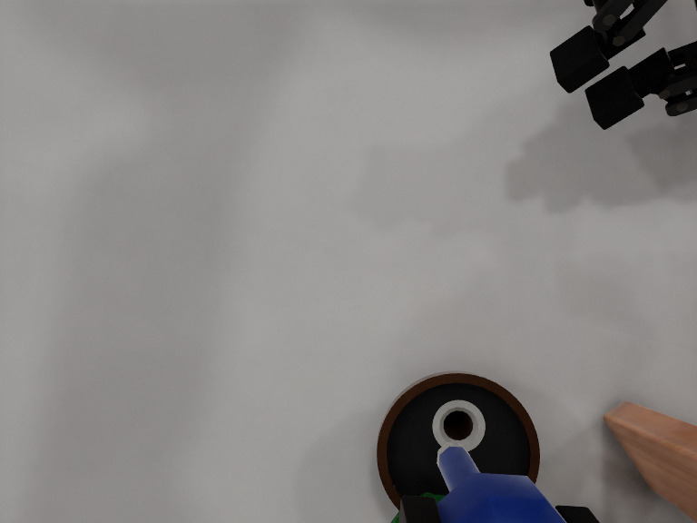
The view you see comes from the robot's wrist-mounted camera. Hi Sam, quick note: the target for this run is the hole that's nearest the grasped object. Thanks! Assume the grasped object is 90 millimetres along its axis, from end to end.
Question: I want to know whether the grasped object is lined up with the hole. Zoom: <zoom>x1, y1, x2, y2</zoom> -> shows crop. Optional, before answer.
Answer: <zoom>390, 390, 520, 520</zoom>
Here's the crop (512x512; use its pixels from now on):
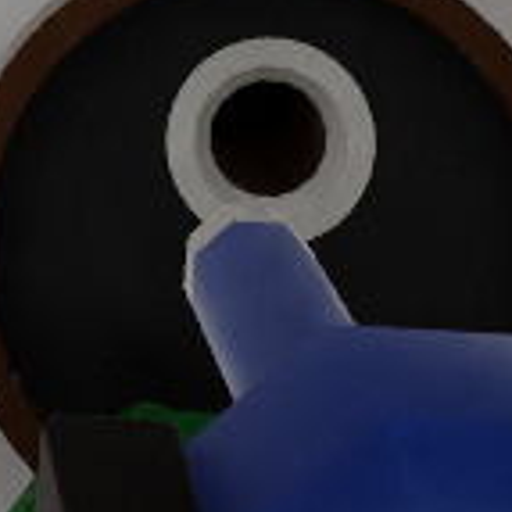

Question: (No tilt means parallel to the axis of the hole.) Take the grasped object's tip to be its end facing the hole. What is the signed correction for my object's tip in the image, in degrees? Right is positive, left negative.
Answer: 3.7°

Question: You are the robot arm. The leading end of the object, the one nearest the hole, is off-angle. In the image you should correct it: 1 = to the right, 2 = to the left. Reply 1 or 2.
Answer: 1

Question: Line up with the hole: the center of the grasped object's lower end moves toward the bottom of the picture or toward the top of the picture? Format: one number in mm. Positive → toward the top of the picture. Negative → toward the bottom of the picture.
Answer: -2

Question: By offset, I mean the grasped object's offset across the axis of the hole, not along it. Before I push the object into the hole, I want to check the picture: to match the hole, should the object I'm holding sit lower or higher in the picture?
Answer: lower

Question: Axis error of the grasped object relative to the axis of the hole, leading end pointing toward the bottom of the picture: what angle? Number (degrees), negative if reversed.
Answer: -5.8

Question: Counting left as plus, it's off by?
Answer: 10 mm

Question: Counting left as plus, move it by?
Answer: -10 mm
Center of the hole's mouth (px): [270, 142]
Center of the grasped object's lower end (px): [240, 256]
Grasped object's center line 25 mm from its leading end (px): [293, 358]
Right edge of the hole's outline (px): [342, 143]
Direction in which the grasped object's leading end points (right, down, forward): [-0.03, -0.06, 1.00]

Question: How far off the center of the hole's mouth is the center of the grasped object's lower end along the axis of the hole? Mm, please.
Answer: Hard to tell when looking along the axis: about 54 to 88 mm. A side view would help.
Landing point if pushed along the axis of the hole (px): [177, 119]
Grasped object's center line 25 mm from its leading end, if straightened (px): [272, 324]
